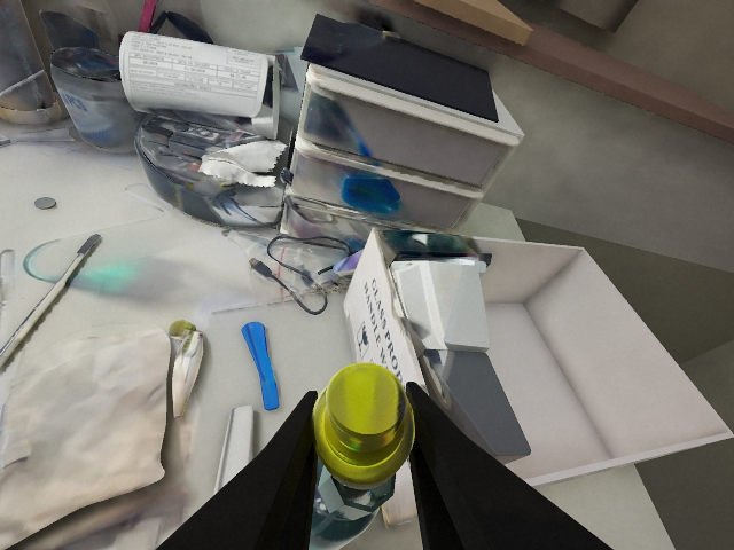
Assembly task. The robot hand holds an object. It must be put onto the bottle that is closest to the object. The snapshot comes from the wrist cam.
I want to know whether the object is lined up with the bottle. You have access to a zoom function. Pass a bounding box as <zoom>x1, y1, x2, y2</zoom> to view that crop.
<zoom>290, 300, 540, 550</zoom>
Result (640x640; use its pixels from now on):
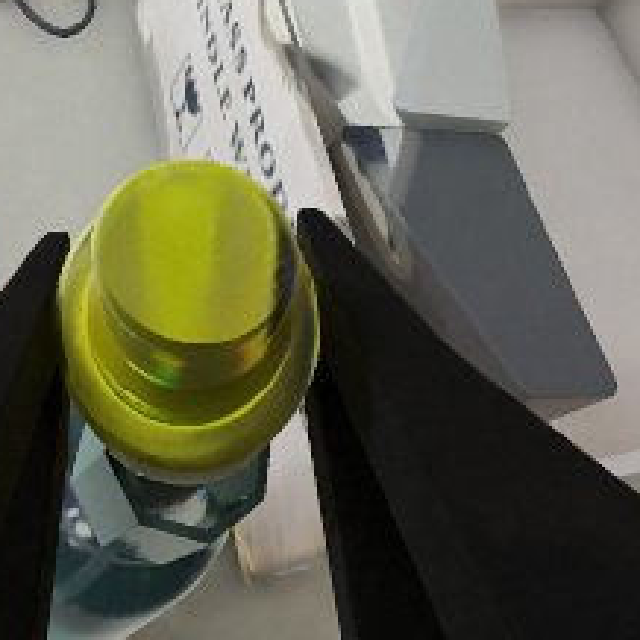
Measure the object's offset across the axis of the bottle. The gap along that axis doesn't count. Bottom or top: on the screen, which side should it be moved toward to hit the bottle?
bottom
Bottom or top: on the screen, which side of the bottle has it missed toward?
top
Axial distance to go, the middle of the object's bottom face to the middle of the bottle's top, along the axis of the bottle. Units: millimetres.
10.8 mm
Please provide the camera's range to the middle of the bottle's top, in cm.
13.2 cm
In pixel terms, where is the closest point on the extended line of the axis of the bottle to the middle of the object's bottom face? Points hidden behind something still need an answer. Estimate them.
[218, 418]
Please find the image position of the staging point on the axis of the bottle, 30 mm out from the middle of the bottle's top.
[274, 377]
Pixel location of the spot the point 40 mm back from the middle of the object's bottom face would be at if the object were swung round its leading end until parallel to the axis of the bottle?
[303, 230]
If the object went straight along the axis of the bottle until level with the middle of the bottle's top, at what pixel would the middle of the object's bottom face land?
[160, 374]
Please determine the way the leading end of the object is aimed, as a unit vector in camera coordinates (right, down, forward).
[-0.03, 0.56, 0.83]
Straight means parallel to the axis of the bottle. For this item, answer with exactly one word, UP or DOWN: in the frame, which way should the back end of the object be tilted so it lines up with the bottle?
UP
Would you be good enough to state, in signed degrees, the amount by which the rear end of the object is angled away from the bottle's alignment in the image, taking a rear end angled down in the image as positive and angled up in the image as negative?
+7.0°
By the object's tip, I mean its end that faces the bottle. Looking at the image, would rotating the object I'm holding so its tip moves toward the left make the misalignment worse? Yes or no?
No
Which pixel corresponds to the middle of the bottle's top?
[192, 437]
